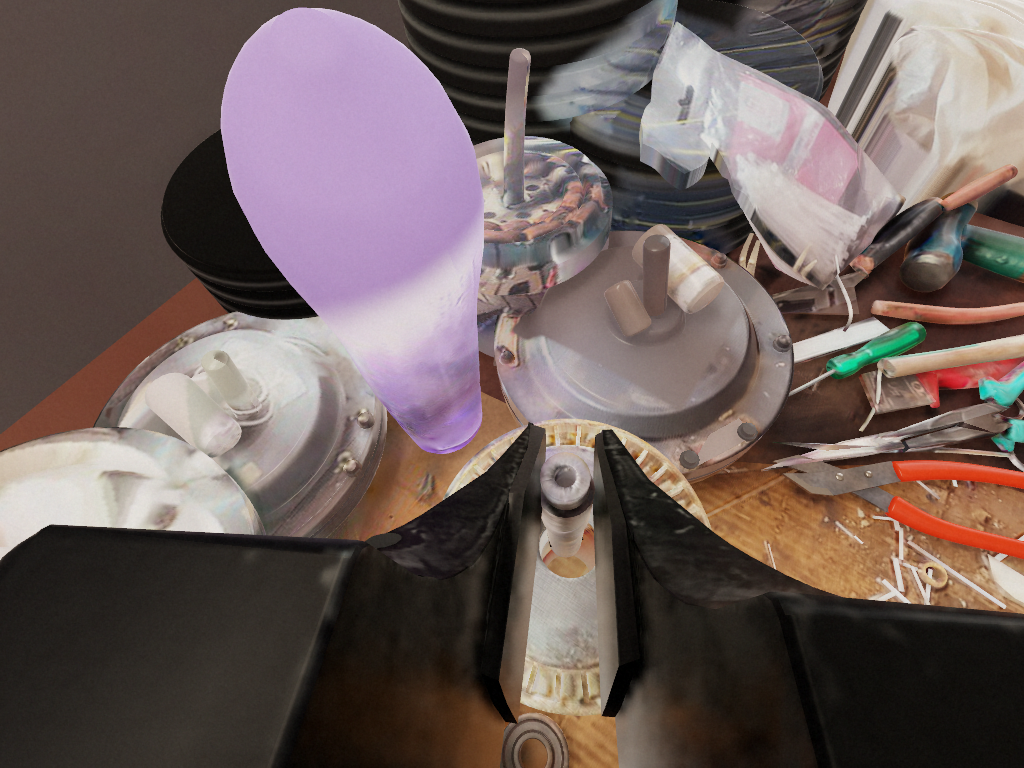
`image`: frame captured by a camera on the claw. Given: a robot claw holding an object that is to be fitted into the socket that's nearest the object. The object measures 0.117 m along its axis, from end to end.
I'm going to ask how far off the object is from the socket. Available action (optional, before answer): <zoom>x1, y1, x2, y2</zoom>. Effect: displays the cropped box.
<zoom>500, 490, 640, 630</zoom>
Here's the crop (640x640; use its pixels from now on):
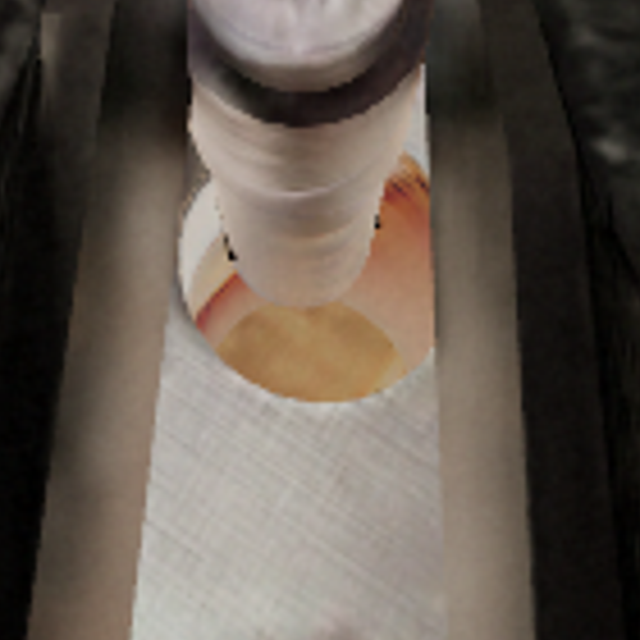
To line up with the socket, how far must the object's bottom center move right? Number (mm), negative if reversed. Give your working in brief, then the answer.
Bottom at (298, 233), socket at (318, 255)
Gap along the axis ≈ 1.7 mm
Pushed straight in, it lands at (298, 237)
Its miss has a component of 19.1 px left
Scale that way ≈ 10.27 px/mm
Offset = 19.1 / 10.27 = 1.9 mm
Answer: 1.9
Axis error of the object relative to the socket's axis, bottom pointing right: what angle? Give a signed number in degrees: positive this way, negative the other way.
1
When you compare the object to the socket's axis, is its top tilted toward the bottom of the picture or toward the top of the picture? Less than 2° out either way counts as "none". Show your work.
Bottom at (298, 233)
50 mm back along its center line: (298, 149)
If it were straight, that would be at (302, 86)
The difference has a component of 62.0 px toward the bottom of the picture
At about 12.73 px/mm, that's 62.0 / 12.73 = 4.9 mm
Its top leans asin(4.9 / 50) = 6° that way, so its bottom points toward the top of the picture
Answer: Down
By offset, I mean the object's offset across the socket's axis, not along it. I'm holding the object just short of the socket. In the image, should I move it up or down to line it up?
down
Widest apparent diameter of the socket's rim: 292 px
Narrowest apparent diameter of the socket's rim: 278 px
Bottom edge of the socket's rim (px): (326, 404)
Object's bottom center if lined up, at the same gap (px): (318, 251)
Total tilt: 6°
